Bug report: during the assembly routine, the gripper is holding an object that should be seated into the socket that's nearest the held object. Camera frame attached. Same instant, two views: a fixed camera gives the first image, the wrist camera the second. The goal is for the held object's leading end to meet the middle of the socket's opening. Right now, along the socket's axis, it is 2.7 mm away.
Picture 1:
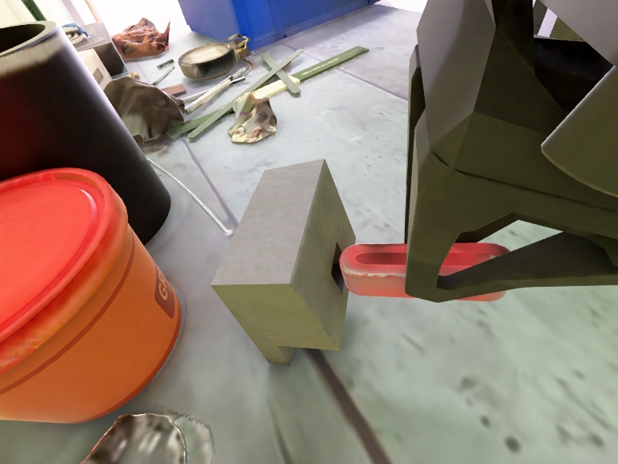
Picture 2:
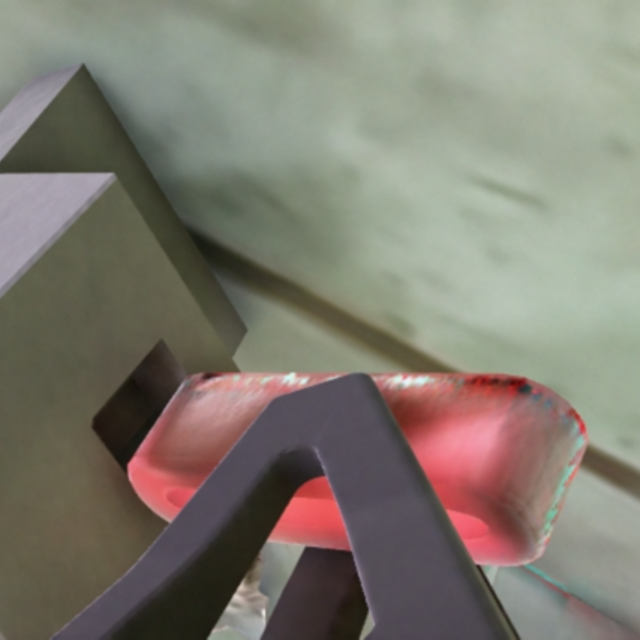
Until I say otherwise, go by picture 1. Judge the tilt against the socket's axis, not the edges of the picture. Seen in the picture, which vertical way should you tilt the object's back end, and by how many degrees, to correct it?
Up, 3.1°
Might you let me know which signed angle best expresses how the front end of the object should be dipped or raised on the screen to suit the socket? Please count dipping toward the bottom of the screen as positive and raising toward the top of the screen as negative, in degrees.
+3.1°
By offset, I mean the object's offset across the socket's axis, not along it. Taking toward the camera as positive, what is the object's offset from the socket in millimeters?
4.3 mm
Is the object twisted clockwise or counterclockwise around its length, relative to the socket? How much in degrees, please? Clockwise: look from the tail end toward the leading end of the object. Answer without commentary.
1.2° counterclockwise
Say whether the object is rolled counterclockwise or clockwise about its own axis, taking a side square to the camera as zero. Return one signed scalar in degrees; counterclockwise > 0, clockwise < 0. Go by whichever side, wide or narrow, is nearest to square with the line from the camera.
-32.6
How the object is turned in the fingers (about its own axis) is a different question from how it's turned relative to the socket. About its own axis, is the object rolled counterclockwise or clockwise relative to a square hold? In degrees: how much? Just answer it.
1.1° counterclockwise
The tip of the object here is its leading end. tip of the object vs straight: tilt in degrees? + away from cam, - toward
-6.2°
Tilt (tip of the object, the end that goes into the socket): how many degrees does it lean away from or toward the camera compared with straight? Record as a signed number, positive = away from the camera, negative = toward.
-6.2°
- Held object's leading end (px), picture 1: (342,268)
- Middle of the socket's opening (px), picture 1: (339,268)
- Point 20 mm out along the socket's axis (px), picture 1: (382,266)
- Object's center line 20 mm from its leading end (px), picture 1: (388,269)
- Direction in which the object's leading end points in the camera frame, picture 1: [-0.95, 0.02, 0.31]
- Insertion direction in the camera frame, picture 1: [-0.91, 0.08, 0.40]
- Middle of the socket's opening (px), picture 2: (155,421)
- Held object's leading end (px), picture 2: (163,453)
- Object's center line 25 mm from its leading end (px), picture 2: (294,460)
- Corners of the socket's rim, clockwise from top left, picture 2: (161,337), (217,420), (149,506), (88,423)
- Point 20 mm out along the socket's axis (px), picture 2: (249,439)
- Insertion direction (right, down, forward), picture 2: [-0.74, -0.05, 0.67]
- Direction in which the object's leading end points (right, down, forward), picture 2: [-0.79, 0.04, 0.61]
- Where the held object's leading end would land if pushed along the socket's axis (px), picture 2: (151,450)
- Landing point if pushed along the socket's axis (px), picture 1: (336,269)
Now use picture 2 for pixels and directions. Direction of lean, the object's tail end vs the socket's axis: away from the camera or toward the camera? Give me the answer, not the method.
Away
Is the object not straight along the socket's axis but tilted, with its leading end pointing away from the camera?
No
